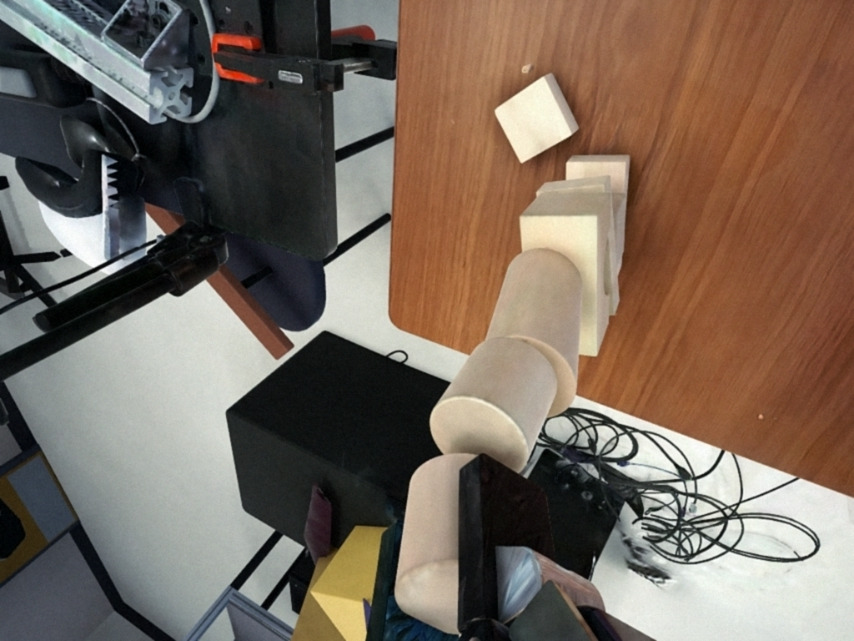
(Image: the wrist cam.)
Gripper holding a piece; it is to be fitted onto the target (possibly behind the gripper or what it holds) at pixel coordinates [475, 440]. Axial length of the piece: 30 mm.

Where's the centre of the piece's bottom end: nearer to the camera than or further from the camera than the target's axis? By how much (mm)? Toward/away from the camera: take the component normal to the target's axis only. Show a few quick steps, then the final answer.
Leading end at (462, 489), target at (475, 440)
Gap along the axis ≈ 8.0 mm
Pushed straight on, it lands at (474, 468)
Its miss has a component of 24.9 px further from the camera
Scale that way ≈ 2.34 px/mm
Offset = 24.9 / 2.34 = 10.6 mm
Final answer: 10.6 mm further

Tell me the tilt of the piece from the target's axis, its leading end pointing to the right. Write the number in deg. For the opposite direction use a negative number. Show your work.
Leading end at (462, 489)
10 mm back along its center line: (461, 522)
If it were straight, that would be at (447, 519)
The difference has a component of 14.3 px to the right
At about 4.09 px/mm, that's 14.3 / 4.09 = 3.5 mm
Its back end leans asin(3.5 / 10) = 20° that way, so its leading end points to the left
Final answer: -20

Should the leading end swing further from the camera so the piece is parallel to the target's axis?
No

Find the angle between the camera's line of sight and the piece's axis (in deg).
51

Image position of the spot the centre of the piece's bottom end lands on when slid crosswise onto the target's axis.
(463, 461)

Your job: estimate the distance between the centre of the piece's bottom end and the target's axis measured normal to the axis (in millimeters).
11.1
